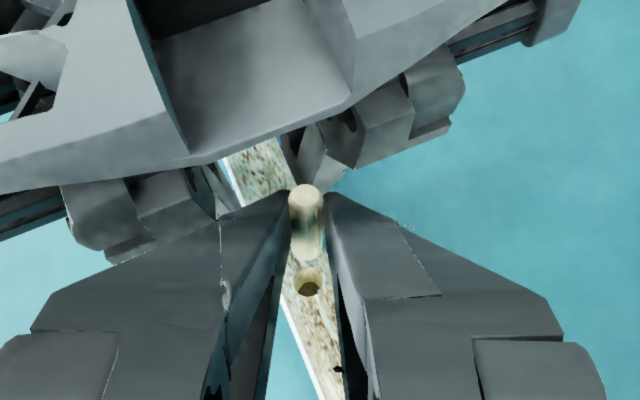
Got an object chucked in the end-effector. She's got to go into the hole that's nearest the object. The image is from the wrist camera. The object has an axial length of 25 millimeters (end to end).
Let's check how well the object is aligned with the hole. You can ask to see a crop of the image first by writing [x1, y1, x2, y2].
[230, 180, 400, 350]
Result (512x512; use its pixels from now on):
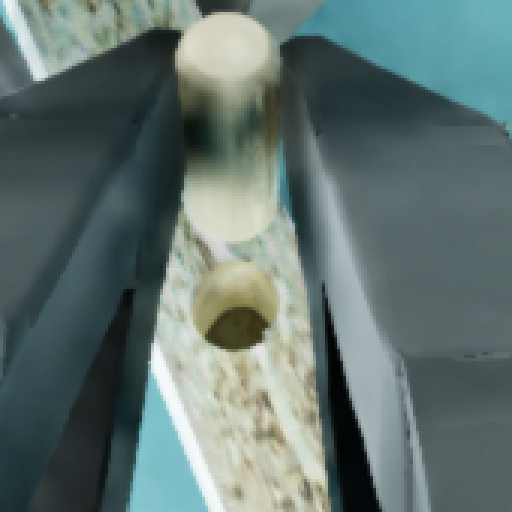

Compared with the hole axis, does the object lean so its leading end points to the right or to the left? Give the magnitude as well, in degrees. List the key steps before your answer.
Leading end at (230, 211)
20 mm back along its center line: (228, 78)
If it were straight, that would be at (223, 136)
The difference has a component of 4.1 px to the right
At about 13.26 px/mm, that's 4.1 / 13.26 = 0.3 mm
Its upper end leans asin(0.3 / 20) = 1° that way, so its leading end points to the left
Final answer: Left, 1 deg

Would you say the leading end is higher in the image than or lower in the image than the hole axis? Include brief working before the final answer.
Leading end at (230, 211), hole at (235, 305)
Gap along the axis ≈ 15.3 mm
Pushed straight in, it lands at (234, 259)
Its miss has a component of 46.5 px toward the top of the picture
Scale that way ≈ 10.8 px/mm
Offset = 46.5 / 10.8 = 4.3 mm
Final answer: Higher

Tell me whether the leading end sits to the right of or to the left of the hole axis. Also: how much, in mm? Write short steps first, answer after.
Leading end at (230, 211), hole at (235, 305)
Gap along the axis ≈ 15.3 mm
Pushed straight in, it lands at (234, 259)
Its miss has a component of 1.0 px to the left
Scale that way ≈ 11.09 px/mm
Offset = 1.0 / 11.09 = 0.1 mm
Final answer: Left, 0.1 mm

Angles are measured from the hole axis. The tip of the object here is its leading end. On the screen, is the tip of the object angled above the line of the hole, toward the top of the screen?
No

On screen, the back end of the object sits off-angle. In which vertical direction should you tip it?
Down
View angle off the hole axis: 14 deg
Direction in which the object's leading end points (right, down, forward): [-0.01, 0.57, 0.82]
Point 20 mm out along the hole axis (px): (229, 246)
